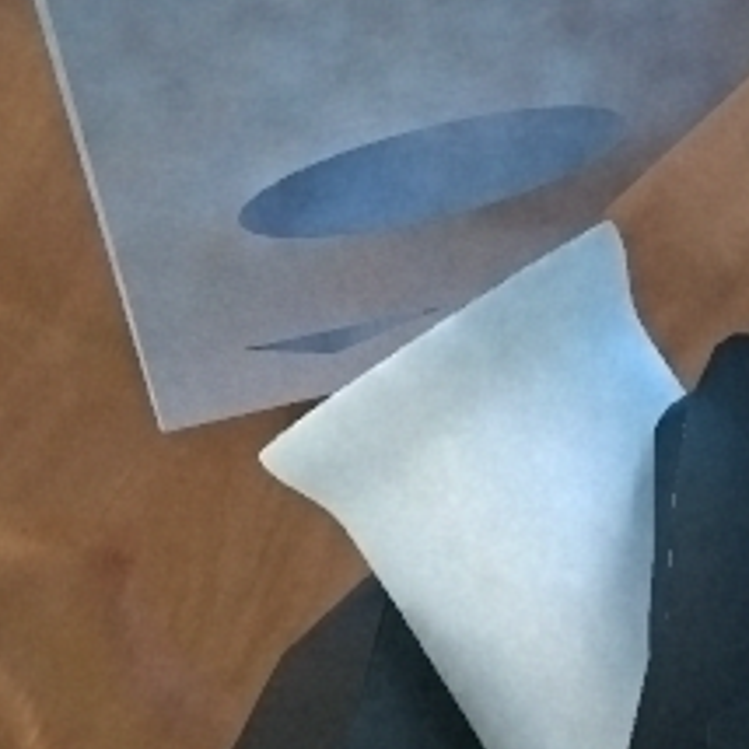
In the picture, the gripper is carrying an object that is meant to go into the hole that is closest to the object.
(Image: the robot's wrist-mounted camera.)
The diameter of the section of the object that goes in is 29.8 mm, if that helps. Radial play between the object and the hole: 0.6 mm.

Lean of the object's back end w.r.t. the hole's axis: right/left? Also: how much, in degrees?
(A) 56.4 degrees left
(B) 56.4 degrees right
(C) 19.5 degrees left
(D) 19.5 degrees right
D

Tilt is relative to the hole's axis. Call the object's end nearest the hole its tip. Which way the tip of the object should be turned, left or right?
It should be turned to the right.

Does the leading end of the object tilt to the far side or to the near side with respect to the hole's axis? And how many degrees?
4.2 degrees to the near side

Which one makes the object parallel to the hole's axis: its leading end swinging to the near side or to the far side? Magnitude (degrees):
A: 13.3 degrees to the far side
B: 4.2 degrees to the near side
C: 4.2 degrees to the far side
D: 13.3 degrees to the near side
C

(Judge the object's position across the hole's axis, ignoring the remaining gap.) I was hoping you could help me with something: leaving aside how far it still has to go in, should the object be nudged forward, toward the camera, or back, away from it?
back
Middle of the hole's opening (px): [435, 178]
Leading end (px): [436, 337]
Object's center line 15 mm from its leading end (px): [555, 518]
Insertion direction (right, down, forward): [-0.24, -0.94, 0.23]
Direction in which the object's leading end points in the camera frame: [-0.55, -0.82, 0.14]
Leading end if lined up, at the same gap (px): [476, 339]
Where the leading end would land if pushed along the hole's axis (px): [394, 165]
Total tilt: 19.9 degrees
